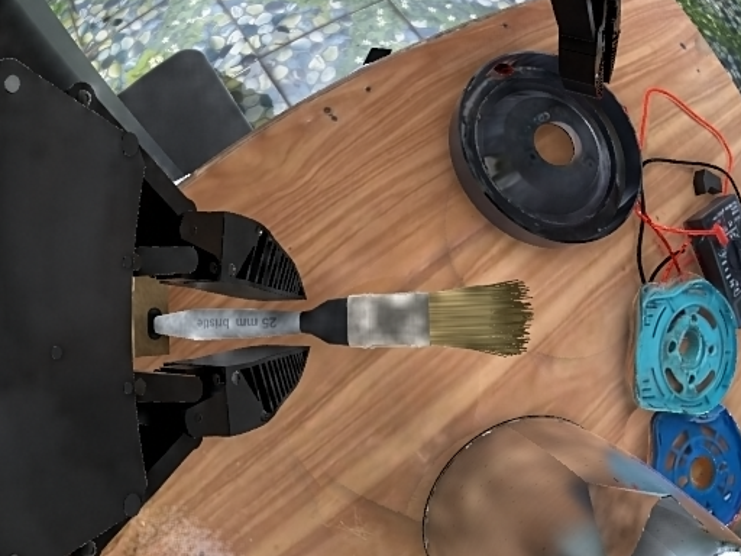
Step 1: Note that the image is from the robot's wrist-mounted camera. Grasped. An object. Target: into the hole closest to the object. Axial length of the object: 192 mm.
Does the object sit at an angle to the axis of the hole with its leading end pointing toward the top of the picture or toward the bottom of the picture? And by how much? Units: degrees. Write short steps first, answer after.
Leading end at (158, 324)
50 mm back along its center line: (225, 323)
If it were straight, that would be at (217, 322)
The difference has a component of 1.2 px toward the bottom of the picture
At about 2.14 px/mm, that's 1.2 / 2.14 = 0.6 mm
Its tail end leans asin(0.6 / 50) = 1° that way, so its leading end points toward the top of the picture
Answer: Up, 1 degree

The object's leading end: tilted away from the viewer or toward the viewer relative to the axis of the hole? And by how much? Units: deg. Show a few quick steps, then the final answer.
If it were straight, the object would be seen about 36° from end-on
It's seen about 42° from end-on
Its tail end leans 42 - 36 = 6° away from the viewer, so its leading end points toward the viewer
Answer: Toward, 6 degrees
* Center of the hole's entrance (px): (154, 323)
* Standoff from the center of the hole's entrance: 3.1 mm
